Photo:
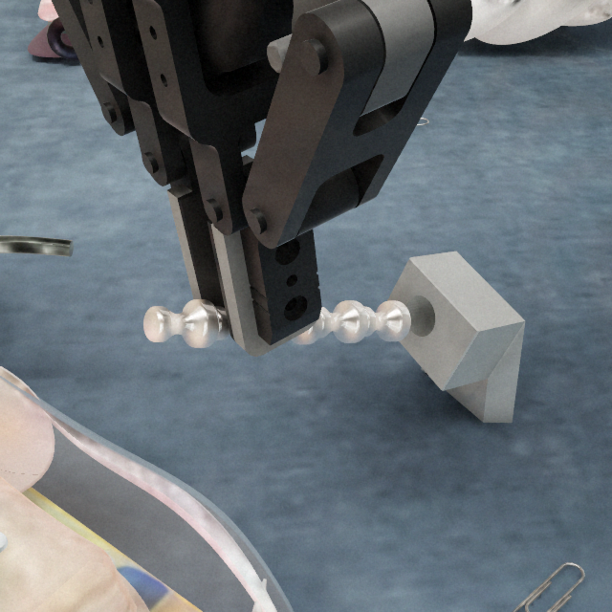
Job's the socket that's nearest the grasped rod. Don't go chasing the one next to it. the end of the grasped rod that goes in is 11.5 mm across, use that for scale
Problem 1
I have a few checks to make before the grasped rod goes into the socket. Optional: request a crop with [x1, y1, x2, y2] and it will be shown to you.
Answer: [250, 170, 460, 380]
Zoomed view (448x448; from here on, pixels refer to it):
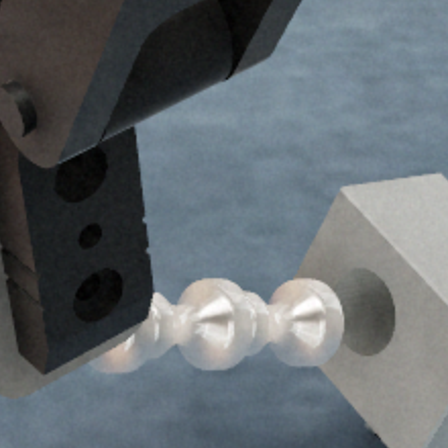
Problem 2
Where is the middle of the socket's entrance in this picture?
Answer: (363, 312)
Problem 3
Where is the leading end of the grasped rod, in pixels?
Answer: (316, 322)
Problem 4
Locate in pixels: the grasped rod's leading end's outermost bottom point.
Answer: (320, 366)
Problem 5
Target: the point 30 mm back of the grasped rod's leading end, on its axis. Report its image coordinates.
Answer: (143, 325)
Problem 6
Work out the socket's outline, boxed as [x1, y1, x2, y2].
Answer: [331, 268, 395, 355]
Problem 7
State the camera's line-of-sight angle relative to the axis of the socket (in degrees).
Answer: 45°
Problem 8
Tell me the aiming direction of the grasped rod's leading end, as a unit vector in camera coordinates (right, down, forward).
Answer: [0.78, 0.00, 0.63]
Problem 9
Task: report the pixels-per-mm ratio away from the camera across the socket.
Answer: 5.1
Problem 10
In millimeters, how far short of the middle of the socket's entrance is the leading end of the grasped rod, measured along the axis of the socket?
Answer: 12.6 mm
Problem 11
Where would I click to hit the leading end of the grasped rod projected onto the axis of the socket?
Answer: (297, 324)
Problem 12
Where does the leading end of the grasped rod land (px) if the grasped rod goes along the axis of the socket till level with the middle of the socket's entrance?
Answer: (381, 309)
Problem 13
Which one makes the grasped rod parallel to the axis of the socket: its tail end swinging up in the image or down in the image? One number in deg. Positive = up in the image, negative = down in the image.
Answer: -7
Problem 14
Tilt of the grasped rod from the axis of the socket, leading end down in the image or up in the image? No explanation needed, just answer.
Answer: down
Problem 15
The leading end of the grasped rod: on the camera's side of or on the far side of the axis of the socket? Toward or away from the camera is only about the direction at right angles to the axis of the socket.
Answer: camera's side
